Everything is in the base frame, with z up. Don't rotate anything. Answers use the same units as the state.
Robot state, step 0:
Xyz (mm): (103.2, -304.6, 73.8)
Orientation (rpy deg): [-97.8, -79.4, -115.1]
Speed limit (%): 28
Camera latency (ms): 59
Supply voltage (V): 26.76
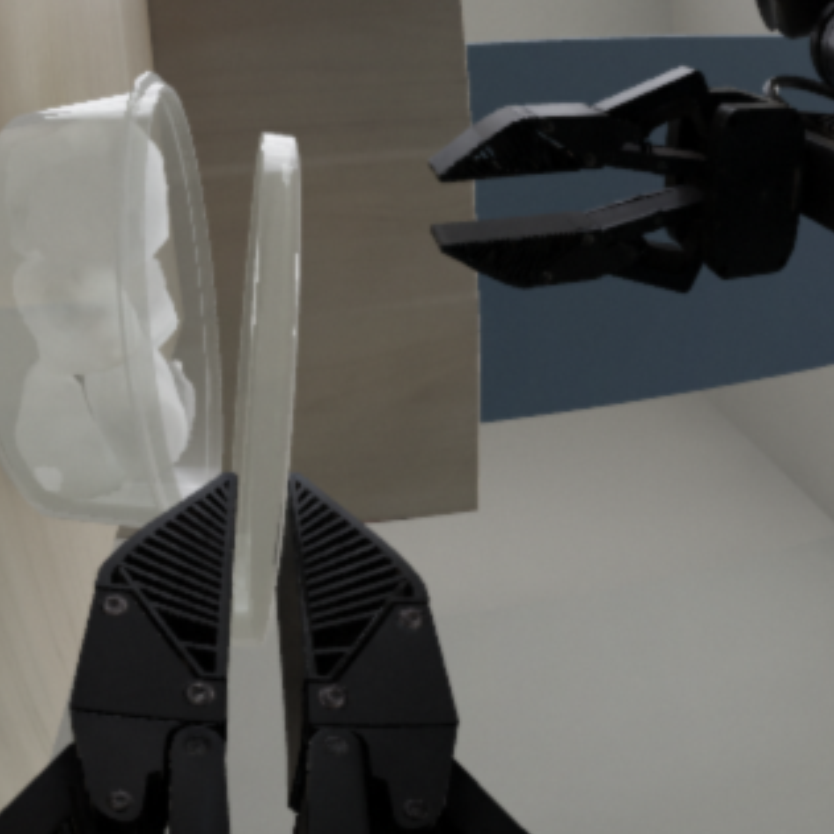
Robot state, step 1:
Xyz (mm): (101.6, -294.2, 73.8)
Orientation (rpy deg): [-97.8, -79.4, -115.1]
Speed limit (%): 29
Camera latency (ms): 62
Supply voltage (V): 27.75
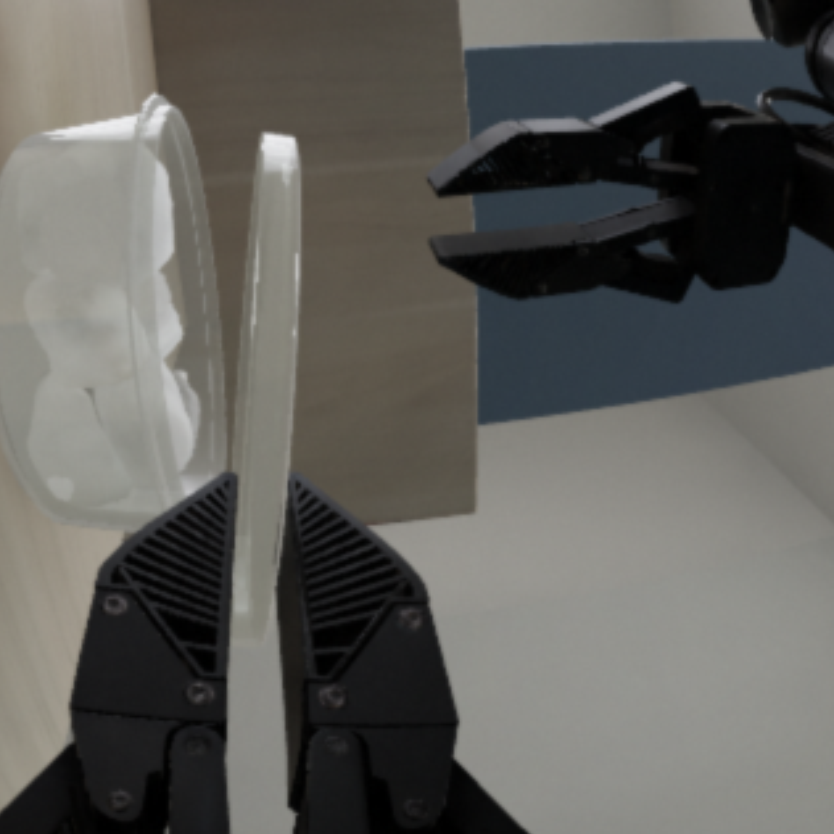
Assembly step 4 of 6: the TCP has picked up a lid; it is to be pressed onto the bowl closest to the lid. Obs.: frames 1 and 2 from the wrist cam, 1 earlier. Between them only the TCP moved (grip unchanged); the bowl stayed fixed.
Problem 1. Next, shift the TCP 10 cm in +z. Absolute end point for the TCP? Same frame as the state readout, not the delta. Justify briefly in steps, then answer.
Now at (101.6, -294.2, 73.8)
Move by (0.0, 0.0, 100.0)
x: 101.6 + 0.0 = 101.6
y: -294.2 + 0.0 = -294.2
z: 73.8 + 100.0 = 173.8
So: (101.6, -294.2, 173.8)
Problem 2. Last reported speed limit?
29%
